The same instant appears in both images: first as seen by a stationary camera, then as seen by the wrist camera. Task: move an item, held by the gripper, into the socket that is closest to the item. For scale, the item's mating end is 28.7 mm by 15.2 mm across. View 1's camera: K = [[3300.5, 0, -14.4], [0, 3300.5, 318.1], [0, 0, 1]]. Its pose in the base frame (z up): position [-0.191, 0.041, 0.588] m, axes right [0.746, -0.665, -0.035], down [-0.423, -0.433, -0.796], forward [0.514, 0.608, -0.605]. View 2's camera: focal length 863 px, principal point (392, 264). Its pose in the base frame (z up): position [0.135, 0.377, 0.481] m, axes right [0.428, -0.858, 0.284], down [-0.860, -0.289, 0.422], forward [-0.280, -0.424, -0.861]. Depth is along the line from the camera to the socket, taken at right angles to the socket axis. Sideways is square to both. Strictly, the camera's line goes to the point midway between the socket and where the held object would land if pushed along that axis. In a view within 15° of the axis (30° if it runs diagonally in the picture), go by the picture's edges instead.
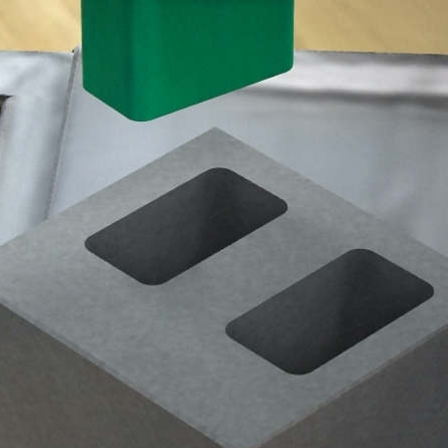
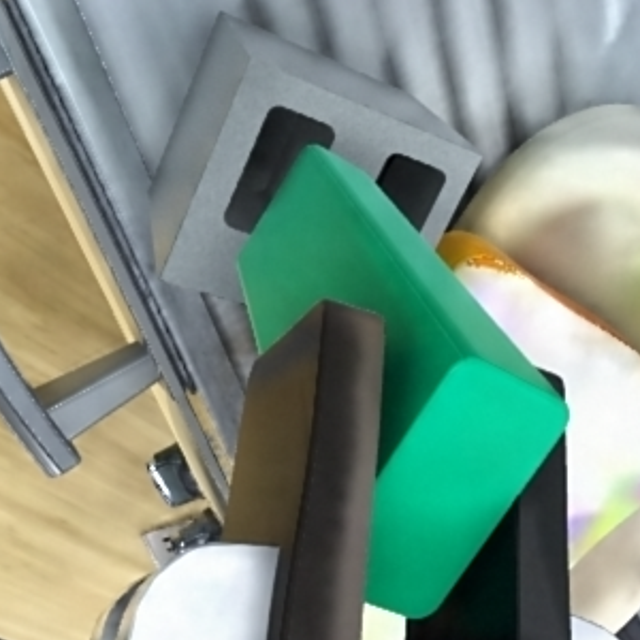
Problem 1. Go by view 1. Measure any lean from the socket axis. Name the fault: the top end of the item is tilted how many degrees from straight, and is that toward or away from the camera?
5 degrees away from the camera
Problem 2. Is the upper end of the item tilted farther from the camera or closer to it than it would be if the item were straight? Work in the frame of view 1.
farther
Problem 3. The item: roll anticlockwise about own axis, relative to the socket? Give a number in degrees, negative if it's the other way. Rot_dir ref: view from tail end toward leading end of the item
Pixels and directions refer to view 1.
-8
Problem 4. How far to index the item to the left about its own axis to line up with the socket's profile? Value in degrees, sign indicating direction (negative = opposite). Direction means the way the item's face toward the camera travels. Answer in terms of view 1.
-8
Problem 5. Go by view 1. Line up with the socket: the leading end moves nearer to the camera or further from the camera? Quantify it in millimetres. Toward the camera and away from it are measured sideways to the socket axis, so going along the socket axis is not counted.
0 mm
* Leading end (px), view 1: (188, 77)
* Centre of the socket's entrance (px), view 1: (186, 225)
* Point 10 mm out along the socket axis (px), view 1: (186, 169)
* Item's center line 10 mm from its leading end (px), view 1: (188, 14)
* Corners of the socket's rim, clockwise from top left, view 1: (76, 243), (219, 163), (295, 206), (152, 290)
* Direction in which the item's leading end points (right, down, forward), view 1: [0.03, 0.85, 0.53]
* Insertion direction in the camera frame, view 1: [0.03, 0.80, 0.60]
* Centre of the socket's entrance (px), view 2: (279, 176)
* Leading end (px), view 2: (303, 221)
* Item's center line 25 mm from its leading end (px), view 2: (326, 267)
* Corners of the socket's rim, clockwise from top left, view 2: (271, 101), (339, 128), (286, 245), (219, 224)
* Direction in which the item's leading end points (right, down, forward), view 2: [-0.25, -0.35, 0.90]
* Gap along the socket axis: 26 mm
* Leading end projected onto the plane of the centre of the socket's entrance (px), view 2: (280, 176)
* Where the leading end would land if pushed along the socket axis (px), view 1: (187, 225)
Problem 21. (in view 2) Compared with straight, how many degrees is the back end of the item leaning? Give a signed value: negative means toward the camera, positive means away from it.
-5°
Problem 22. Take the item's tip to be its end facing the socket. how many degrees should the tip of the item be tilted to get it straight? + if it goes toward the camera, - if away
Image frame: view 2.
+5°
